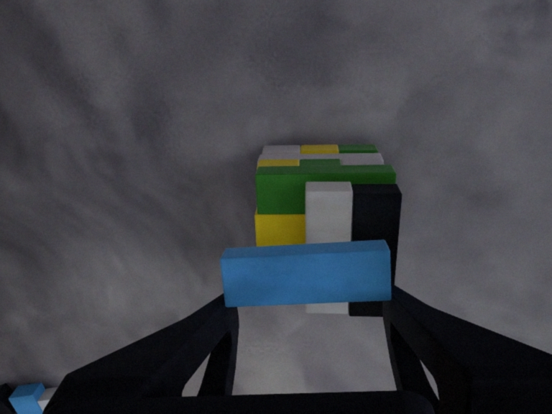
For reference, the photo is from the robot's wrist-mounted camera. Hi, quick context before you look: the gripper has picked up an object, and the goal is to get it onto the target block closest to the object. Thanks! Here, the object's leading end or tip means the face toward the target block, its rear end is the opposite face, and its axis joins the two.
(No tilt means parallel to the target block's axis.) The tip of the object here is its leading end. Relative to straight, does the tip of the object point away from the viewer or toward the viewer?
away

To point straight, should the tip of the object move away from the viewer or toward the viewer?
toward

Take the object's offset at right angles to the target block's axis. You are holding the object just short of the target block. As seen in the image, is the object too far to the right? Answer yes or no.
Yes

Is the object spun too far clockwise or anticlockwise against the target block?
anticlockwise

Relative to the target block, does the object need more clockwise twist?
Yes.

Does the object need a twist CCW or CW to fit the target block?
It needs a 3° twist CW.

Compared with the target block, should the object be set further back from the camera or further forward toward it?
Further back

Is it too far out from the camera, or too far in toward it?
Too far in toward the camera, 3.4 mm.

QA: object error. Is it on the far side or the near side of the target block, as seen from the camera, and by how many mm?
Near side, 3.4 mm
